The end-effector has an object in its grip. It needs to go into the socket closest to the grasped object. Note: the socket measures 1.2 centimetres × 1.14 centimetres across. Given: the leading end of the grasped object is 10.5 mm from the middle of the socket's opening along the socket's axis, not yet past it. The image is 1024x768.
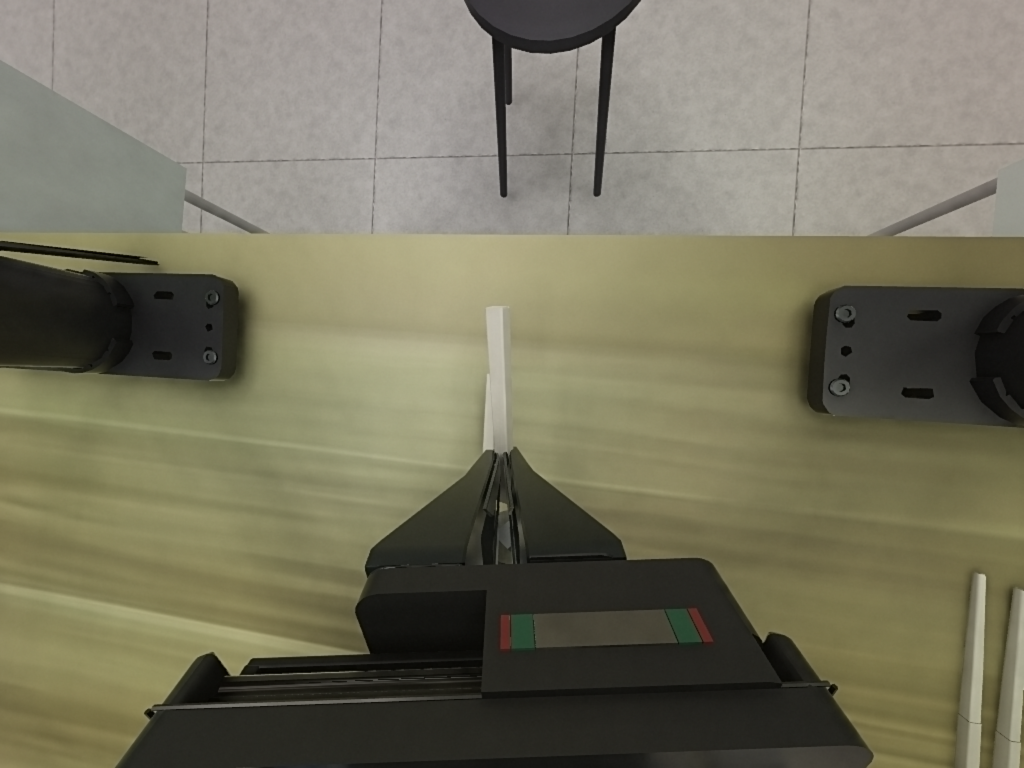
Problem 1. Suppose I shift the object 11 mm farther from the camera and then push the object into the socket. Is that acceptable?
No. That move goes the wrong way. Swing the object's tail end 14° closer to the camera, pivoting on its leading end. Twist it 19° clockwise, as seen from its tail end. Move the object 11 mm closer to the camera. Then slide it straight in.
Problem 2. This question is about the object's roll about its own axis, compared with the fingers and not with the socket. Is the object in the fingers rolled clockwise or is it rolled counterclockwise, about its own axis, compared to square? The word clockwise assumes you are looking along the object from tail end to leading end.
Clockwise
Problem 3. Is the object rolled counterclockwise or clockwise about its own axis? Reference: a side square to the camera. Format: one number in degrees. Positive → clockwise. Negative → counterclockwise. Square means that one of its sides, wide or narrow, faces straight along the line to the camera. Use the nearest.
30
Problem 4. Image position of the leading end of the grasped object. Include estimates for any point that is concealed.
[506, 499]
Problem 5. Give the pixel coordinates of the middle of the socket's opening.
[511, 534]
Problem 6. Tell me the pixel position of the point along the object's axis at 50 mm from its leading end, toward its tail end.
[501, 397]
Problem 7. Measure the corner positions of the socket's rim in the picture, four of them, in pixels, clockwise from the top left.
[493, 534], [511, 518], [530, 535], [511, 553]
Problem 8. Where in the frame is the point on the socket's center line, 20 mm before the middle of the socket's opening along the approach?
[510, 507]
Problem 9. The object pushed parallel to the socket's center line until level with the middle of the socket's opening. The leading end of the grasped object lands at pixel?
[506, 513]
